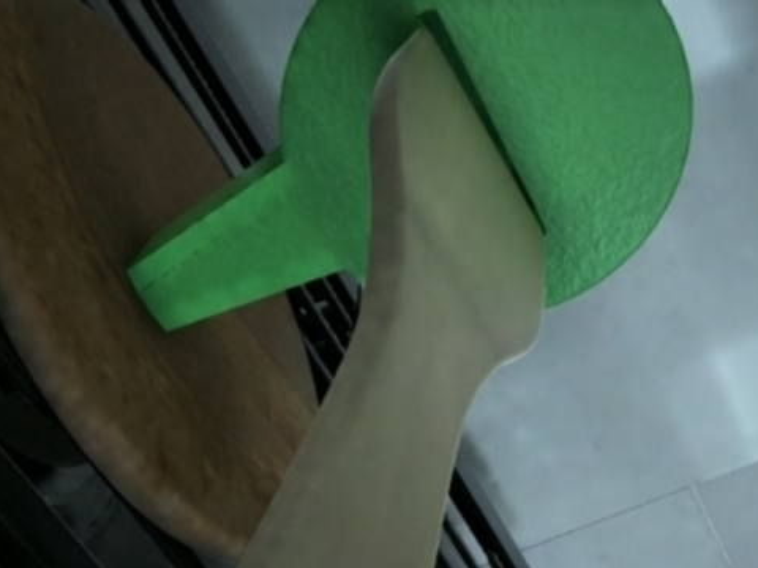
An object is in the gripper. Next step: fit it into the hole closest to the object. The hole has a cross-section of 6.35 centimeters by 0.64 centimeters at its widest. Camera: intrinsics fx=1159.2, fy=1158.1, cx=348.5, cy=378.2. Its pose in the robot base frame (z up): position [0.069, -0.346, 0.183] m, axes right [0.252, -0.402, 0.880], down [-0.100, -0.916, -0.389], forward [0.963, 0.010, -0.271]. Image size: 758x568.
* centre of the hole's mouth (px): [482, 130]
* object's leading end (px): [483, 135]
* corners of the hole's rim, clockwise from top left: [410, 18], [434, 5], [549, 235], [526, 246]
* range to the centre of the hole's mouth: 29.2 cm

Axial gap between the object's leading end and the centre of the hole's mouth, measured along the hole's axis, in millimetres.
Can't tell exactly when looking along the axis: roughly 0 to 10 mm. A side view would help.
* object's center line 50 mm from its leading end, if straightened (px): [487, 194]
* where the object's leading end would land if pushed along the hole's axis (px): [482, 131]

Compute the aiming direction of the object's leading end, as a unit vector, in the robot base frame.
[0.94, 0.34, 0.10]

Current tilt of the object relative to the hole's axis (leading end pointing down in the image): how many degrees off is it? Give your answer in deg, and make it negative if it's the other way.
-1

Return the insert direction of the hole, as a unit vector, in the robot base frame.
[0.93, 0.37, 0.00]

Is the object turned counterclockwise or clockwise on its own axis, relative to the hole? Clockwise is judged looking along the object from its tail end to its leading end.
counterclockwise

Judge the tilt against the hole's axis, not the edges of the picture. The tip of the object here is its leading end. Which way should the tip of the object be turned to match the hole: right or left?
Left

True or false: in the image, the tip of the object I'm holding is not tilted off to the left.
True

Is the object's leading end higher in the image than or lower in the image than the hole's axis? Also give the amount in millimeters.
0 mm
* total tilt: 6°
